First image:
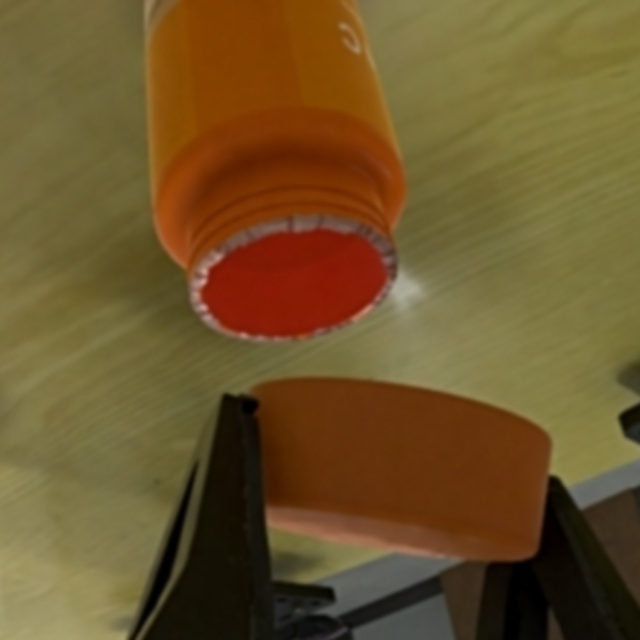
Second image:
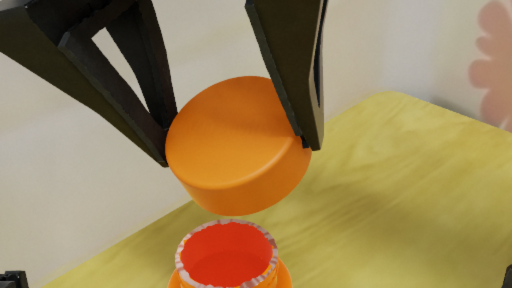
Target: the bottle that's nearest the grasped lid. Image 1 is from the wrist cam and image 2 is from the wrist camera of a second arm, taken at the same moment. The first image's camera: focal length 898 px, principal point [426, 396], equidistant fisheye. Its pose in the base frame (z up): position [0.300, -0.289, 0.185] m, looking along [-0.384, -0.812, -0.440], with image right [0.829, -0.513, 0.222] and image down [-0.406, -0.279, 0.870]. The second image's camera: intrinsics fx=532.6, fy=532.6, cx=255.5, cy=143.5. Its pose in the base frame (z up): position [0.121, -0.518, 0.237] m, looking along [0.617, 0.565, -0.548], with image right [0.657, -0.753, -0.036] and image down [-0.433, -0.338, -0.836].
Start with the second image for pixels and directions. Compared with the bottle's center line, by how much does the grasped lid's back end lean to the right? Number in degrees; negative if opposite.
-18
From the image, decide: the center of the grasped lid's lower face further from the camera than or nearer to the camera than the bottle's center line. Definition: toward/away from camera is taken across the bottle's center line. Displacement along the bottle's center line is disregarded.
further
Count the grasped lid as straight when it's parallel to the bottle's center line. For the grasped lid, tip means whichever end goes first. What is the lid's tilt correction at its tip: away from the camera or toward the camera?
The tip needs 17° toward the camera.
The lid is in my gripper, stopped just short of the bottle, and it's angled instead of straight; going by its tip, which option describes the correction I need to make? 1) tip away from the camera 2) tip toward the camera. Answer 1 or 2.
2
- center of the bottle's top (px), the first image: [296, 286]
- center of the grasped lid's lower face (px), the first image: [398, 424]
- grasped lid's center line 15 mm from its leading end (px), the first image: [383, 515]
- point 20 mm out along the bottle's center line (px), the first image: [313, 377]
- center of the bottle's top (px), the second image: [227, 251]
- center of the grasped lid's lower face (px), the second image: [246, 157]
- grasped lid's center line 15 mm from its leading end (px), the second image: [232, 133]
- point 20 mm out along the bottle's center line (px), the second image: [223, 212]
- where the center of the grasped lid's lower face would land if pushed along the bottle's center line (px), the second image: [250, 230]
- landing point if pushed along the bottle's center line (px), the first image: [357, 247]
